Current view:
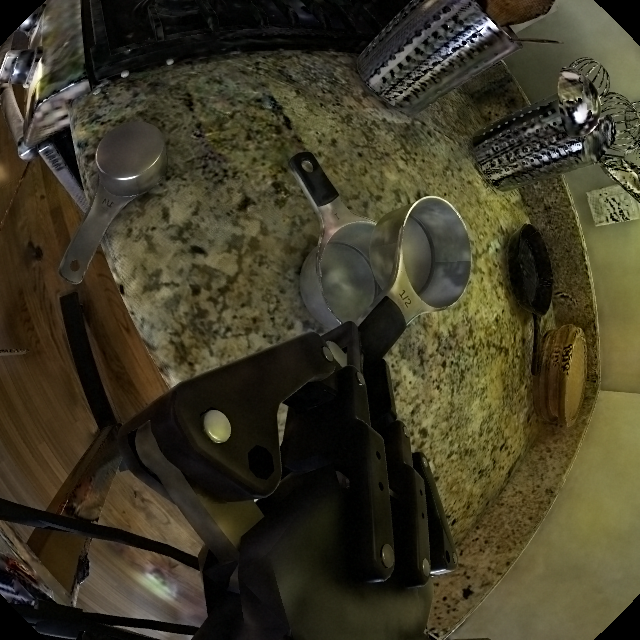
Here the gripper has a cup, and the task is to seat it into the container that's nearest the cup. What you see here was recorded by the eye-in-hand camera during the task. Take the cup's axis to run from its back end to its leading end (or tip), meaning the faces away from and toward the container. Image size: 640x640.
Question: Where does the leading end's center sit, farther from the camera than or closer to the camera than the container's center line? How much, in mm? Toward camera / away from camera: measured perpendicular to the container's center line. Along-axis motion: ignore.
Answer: farther, 16.5 mm

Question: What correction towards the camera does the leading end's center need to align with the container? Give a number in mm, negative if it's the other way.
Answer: 16.5

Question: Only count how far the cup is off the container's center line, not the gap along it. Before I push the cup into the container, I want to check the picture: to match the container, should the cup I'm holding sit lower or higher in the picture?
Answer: lower

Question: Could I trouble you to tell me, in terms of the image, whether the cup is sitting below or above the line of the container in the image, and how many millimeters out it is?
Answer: Above, 8.6 mm

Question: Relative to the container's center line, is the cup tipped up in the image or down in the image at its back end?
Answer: down

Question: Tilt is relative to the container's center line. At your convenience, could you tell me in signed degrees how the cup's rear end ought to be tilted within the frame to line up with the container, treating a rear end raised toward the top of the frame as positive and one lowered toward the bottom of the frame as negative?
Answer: +8°
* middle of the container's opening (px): (372, 276)
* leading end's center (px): (403, 255)
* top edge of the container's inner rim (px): (355, 222)
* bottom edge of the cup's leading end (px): (411, 299)
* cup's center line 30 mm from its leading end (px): (436, 253)
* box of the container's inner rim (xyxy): [320, 222, 413, 333]
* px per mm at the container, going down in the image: 1.4
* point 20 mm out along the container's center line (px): (389, 272)
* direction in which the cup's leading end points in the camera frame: [-0.47, -0.11, 0.88]
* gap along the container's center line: 21.0 mm
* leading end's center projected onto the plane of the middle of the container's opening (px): (385, 261)
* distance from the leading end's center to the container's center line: 18.6 mm
